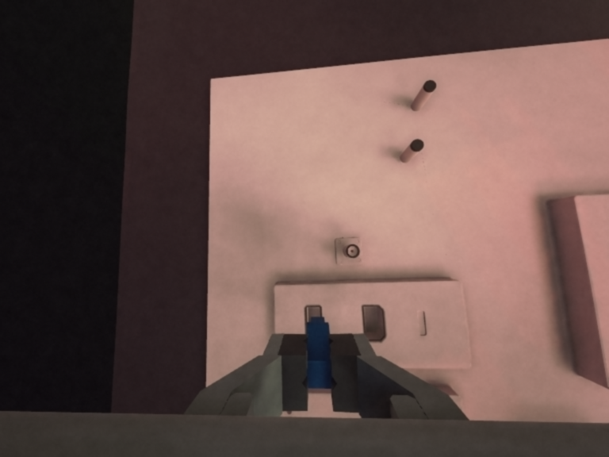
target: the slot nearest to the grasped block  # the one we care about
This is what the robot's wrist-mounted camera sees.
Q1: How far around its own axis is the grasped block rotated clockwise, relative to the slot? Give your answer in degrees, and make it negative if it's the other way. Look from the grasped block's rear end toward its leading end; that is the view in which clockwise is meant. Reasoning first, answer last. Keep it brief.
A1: Across its leading end, its midline runs from [311, 335] to [325, 335]
Matched to the slot, that would run from [311, 335] to [325, 335]
So it's rolled about 0°
Answer: 0
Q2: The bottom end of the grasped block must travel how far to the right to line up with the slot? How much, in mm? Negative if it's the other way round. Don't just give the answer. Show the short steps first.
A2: Leading end at [318, 335], slot at [313, 323]
Gap along the axis ≈ 30.2 mm
Pushed straight in, it lands at [318, 314]
Its miss has a component of 4.2 px to the right
Scale that way ≈ 1.59 px/mm
Offset = 4.2 / 1.59 = 2.6 mm
Answer: -2.6
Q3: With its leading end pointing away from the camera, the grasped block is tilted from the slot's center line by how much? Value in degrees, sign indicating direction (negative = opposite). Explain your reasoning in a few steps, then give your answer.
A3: Leading end at [318, 335]
20 mm back along its center line: [319, 363]
If it were straight, that would be at [318, 358]
The difference has a component of 4.3 px further from the camera
At about 2.81 px/mm, that's 4.3 / 2.81 = 1.5 mm
Its rear end leans asin(1.5 / 20) = 4° that way, so its leading end points nearer to the camera
Answer: -4
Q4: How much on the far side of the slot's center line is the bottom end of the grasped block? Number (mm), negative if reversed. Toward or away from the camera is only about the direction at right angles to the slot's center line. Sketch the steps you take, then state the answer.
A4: Leading end at [318, 335], slot at [313, 323]
Gap along the axis ≈ 30.2 mm
Pushed straight in, it lands at [318, 314]
Its miss has a component of 9.8 px nearer to the camera
Scale that way ≈ 1.65 px/mm
Offset = 9.8 / 1.65 = 5.9 mm
Answer: -5.9
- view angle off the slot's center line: 20°
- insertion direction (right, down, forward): [0.08, 0.10, 0.99]
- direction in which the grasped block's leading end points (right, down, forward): [0.05, 0.02, 1.00]
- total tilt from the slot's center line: 5°
